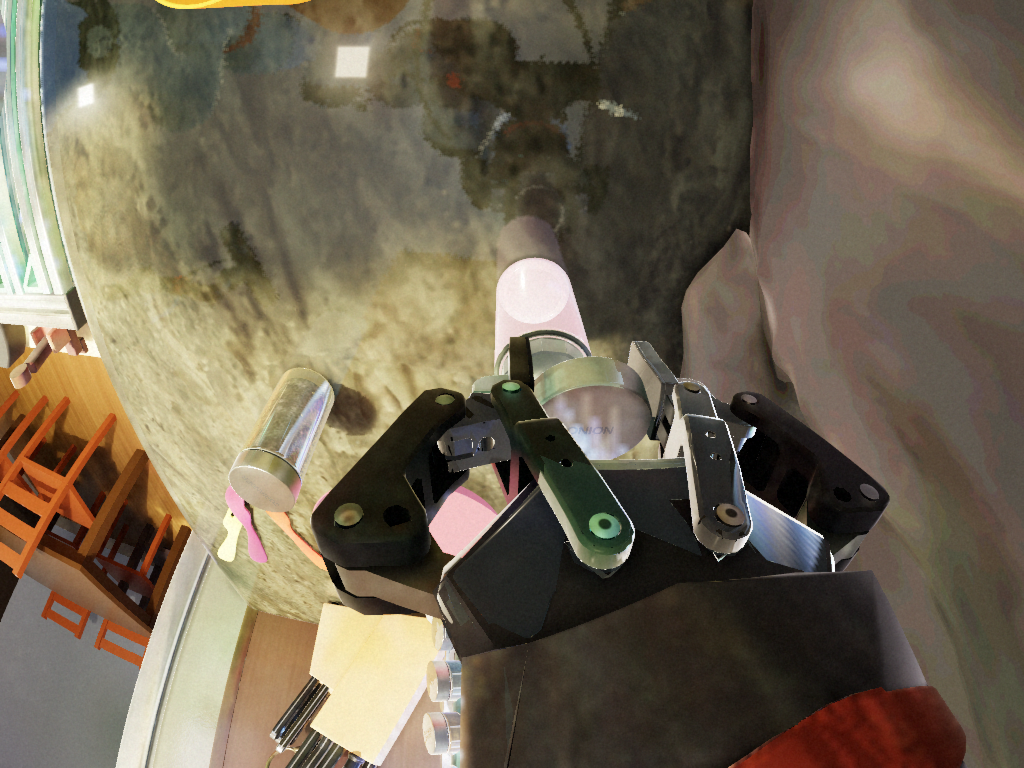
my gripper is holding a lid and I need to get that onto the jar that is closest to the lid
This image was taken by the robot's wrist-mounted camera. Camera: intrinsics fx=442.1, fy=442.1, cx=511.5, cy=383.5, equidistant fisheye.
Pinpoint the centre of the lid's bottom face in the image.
[584, 401]

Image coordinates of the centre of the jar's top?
[546, 388]

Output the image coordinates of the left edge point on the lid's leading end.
[524, 411]

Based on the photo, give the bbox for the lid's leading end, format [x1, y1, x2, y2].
[523, 355, 644, 439]

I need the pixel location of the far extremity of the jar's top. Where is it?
[553, 420]

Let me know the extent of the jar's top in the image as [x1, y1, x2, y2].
[500, 350, 591, 421]

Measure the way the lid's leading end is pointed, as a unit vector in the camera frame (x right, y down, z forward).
[-0.02, -0.71, 0.70]

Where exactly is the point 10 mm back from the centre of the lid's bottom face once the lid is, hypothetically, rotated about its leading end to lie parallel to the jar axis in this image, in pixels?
[589, 421]

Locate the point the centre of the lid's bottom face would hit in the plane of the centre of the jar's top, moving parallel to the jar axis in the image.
[576, 363]

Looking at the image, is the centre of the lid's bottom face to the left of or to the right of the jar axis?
Right

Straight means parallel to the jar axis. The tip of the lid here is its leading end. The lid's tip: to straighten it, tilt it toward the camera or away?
Away, by 6°.

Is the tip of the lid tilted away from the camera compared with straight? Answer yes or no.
no

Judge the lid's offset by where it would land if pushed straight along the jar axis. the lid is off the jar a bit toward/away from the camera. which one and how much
toward, 10.0 mm

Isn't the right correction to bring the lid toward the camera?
No

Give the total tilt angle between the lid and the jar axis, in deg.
7

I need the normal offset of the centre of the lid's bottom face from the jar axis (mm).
16.8
